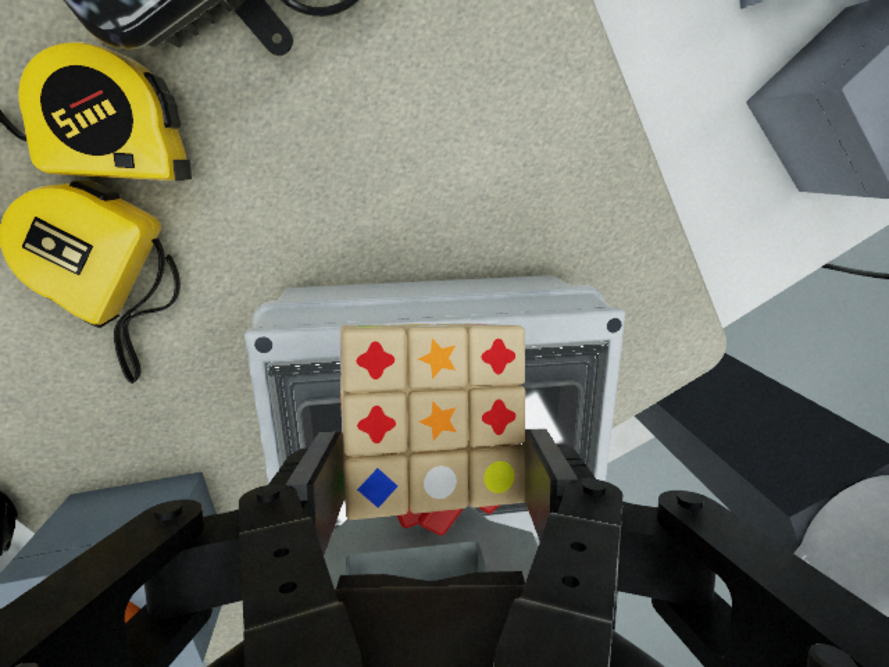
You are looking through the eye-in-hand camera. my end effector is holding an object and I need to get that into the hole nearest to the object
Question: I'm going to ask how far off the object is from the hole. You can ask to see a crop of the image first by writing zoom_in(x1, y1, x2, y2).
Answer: zoom_in(200, 177, 690, 667)
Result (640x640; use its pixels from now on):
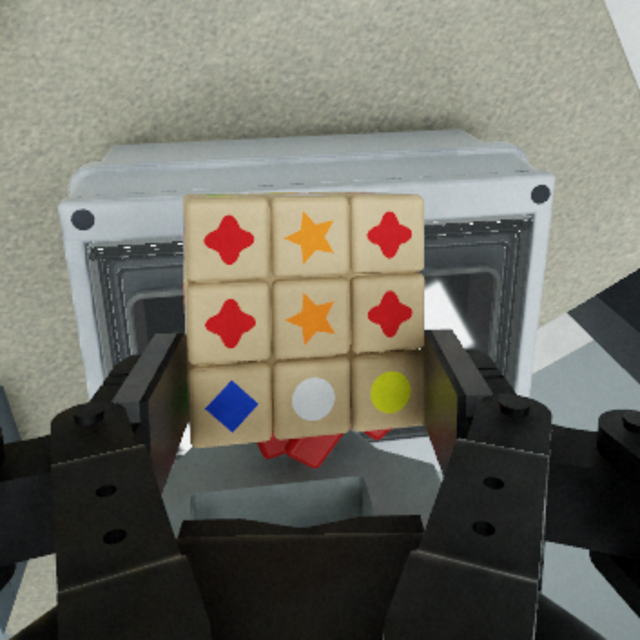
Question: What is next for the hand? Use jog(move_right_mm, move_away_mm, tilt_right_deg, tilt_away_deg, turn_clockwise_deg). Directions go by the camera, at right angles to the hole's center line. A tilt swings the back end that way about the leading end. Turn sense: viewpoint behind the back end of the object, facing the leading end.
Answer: jog(-2.6, -6.4, -1, -18, 5)
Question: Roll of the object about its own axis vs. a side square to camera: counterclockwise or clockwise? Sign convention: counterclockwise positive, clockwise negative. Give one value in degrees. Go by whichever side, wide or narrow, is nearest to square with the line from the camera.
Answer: 10
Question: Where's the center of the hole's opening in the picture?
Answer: [286, 558]
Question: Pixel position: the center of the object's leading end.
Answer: [292, 399]
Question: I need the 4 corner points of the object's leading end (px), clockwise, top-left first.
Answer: [185, 377], [360, 363], [427, 428], [190, 452]
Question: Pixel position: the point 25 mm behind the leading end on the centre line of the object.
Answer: [290, 304]
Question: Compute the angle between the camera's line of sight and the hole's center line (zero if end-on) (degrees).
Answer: 41
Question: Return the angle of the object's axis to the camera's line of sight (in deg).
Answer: 71
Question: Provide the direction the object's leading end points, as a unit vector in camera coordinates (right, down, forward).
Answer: [0.01, 1.00, 0.04]
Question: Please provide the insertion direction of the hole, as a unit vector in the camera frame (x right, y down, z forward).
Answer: [0.00, 0.94, 0.34]
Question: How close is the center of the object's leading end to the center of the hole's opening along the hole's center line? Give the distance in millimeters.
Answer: 47.9 mm
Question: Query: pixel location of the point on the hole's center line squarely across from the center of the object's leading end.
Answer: [282, 415]
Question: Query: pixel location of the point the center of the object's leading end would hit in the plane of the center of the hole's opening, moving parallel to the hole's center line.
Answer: [295, 538]
